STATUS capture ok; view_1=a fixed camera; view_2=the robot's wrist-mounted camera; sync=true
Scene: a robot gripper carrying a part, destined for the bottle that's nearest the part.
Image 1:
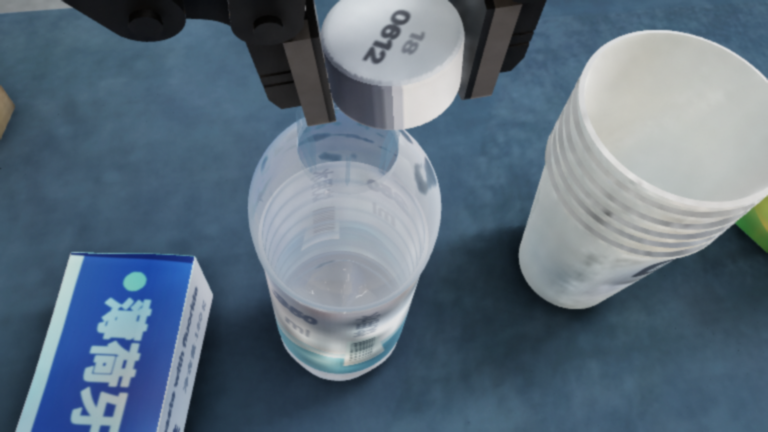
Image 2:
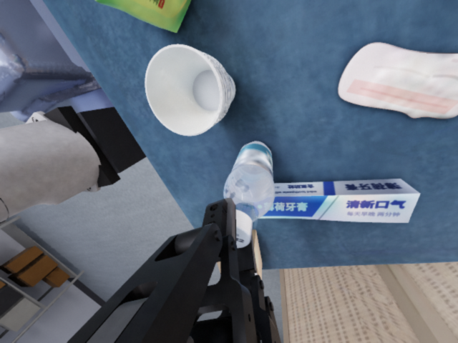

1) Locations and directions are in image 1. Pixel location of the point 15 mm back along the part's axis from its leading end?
(391, 31)
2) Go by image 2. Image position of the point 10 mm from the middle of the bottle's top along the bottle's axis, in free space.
(241, 231)
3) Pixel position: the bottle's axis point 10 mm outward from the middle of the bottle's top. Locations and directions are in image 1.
(350, 86)
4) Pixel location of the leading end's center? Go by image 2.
(234, 220)
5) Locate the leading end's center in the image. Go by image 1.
(394, 80)
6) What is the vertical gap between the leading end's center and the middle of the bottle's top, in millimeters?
7 mm
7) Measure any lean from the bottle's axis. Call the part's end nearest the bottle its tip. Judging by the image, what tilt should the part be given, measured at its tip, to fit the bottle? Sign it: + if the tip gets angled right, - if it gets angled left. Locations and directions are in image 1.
-7°
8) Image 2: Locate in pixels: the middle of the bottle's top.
(243, 222)
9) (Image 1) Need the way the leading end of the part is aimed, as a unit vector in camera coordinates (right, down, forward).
[0.04, 0.50, 0.87]
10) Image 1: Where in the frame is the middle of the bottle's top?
(349, 113)
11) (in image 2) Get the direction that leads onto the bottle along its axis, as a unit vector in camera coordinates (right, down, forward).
[0.21, -0.47, 0.86]
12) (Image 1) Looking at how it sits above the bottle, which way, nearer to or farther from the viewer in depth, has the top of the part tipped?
Away from the viewer
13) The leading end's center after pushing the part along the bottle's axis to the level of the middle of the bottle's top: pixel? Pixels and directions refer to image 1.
(391, 100)
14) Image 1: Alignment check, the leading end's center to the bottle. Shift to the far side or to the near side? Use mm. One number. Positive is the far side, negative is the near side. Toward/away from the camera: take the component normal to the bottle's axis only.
-5
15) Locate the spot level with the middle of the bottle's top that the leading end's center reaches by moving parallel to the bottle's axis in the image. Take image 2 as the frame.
(236, 214)
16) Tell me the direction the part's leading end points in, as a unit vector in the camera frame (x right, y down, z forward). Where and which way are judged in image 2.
[0.21, -0.57, 0.79]
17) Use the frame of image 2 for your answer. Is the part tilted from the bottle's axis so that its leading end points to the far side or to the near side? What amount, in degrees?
Near side, 7 degrees
